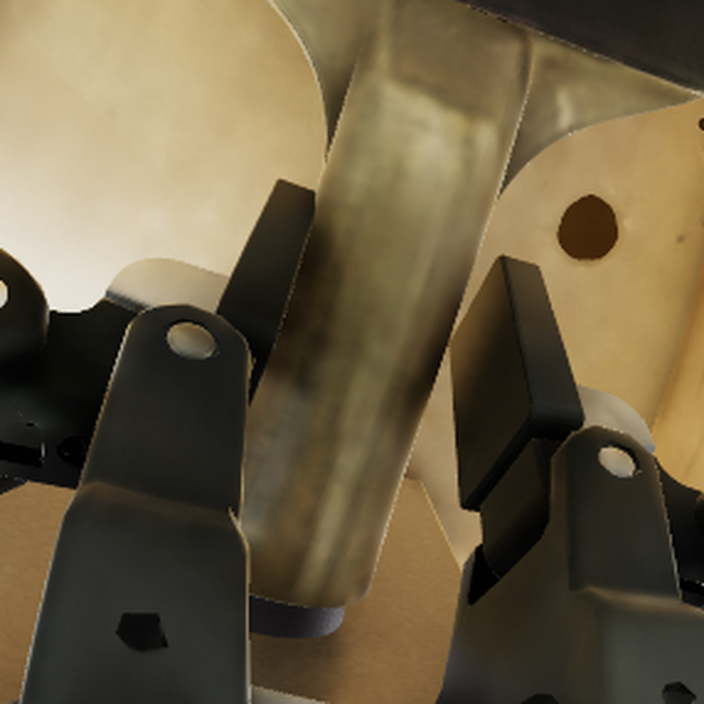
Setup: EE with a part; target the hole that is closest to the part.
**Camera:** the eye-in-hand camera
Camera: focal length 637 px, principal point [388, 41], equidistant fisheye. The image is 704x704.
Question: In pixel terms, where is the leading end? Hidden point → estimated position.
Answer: [270, 561]
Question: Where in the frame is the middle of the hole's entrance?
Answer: [247, 583]
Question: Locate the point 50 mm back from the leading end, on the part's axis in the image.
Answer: [363, 308]
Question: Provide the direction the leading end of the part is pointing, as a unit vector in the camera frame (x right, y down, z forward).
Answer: [-0.32, 0.92, -0.24]
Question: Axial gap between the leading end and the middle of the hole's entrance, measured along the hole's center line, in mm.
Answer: 8.2 mm
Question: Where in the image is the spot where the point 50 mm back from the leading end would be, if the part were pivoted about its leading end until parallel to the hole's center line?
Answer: [352, 305]
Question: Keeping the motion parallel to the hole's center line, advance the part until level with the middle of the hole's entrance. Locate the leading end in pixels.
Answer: [259, 595]
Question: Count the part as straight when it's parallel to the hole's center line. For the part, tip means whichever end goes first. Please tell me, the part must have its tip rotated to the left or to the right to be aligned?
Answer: To the right.
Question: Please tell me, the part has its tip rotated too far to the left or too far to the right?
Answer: Too far to the left.
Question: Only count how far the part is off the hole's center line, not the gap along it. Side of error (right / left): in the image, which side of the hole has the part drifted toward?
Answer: Right
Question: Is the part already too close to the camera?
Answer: Yes
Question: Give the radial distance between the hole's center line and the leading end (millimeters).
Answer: 3.6 mm
